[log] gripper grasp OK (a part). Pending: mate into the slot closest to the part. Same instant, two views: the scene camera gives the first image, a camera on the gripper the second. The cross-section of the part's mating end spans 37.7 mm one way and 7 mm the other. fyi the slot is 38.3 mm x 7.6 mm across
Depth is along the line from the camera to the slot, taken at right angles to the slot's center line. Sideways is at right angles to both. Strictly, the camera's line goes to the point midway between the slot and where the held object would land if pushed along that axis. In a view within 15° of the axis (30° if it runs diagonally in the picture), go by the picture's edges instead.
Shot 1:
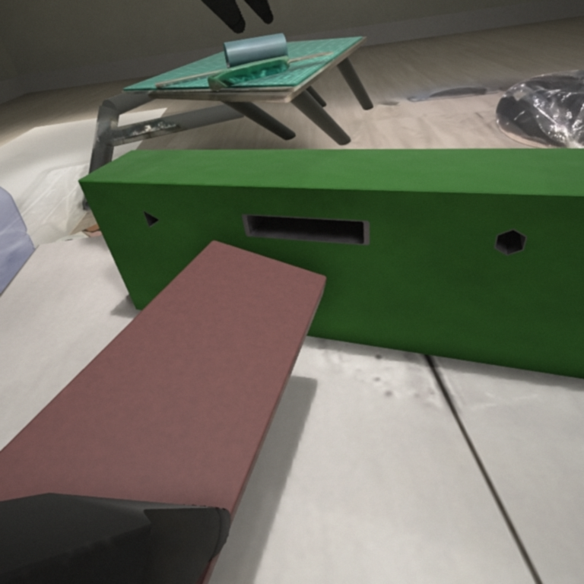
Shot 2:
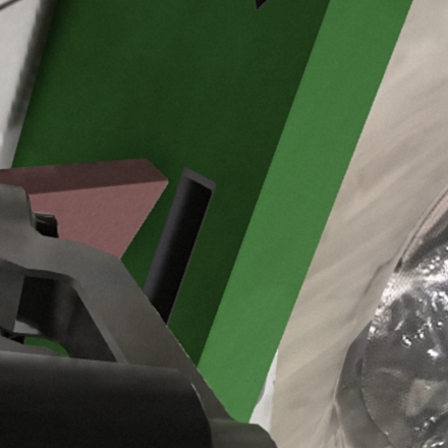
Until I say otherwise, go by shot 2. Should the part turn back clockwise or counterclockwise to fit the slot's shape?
counterclockwise
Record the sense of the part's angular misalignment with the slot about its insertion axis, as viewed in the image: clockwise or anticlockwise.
clockwise
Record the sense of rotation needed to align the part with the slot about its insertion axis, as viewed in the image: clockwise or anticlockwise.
anticlockwise
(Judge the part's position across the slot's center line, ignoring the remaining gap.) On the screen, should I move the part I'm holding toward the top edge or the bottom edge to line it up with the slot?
bottom
